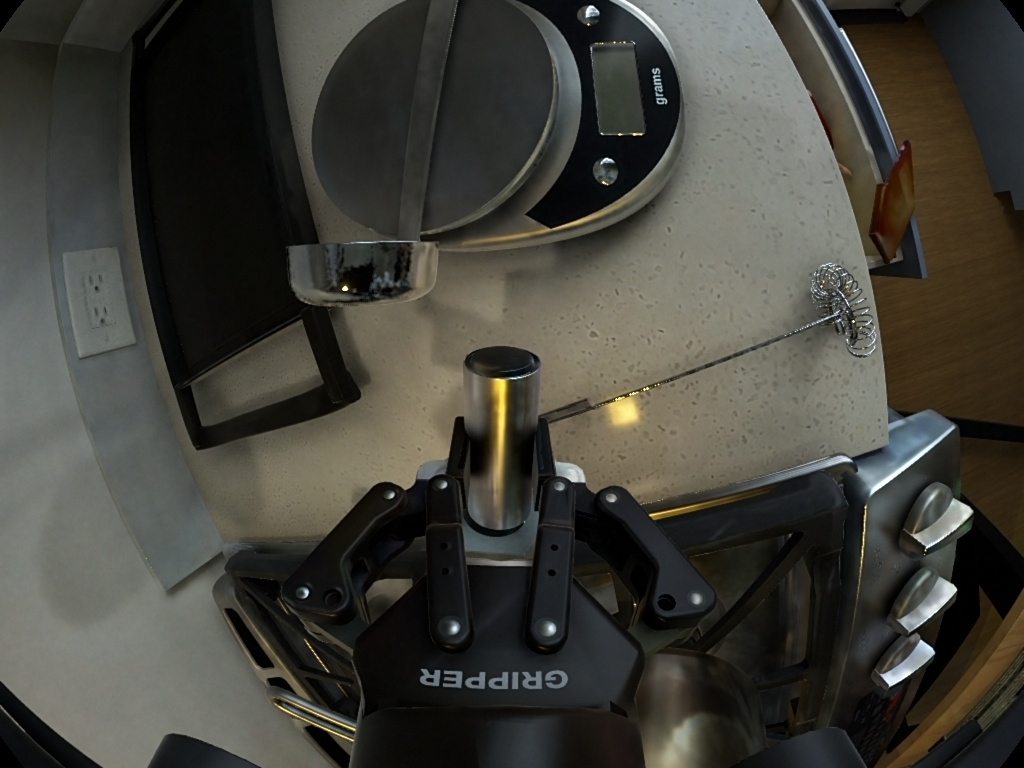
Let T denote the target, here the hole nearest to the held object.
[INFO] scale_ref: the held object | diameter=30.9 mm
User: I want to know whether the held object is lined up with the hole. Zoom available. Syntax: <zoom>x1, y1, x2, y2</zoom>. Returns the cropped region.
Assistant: <zoom>360, 290, 690, 620</zoom>
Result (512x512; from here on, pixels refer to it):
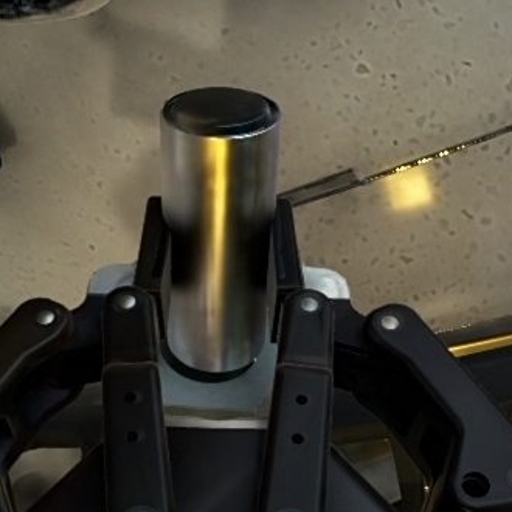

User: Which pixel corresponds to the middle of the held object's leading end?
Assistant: (216, 336)

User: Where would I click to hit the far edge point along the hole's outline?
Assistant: (212, 307)

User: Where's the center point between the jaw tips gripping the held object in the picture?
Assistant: (219, 221)

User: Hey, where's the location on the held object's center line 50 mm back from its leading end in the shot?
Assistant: (218, 205)

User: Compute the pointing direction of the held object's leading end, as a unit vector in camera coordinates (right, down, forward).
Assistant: [-0.03, 0.88, 0.47]

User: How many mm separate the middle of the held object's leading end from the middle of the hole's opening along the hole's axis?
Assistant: 3.8 mm

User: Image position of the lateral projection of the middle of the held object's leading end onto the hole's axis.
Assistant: (209, 336)

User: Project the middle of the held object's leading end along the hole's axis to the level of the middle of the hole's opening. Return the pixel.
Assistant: (215, 344)

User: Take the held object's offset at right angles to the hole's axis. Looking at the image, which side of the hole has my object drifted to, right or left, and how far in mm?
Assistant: Right, 2.1 mm

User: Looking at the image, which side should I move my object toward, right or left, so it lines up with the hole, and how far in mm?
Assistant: Left, 2.1 mm

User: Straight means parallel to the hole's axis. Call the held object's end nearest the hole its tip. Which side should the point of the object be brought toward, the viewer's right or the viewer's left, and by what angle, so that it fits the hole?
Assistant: The viewer's left, 4°

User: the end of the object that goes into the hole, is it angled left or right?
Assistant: right

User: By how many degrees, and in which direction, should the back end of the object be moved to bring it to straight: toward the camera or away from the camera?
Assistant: 5°, toward the camera
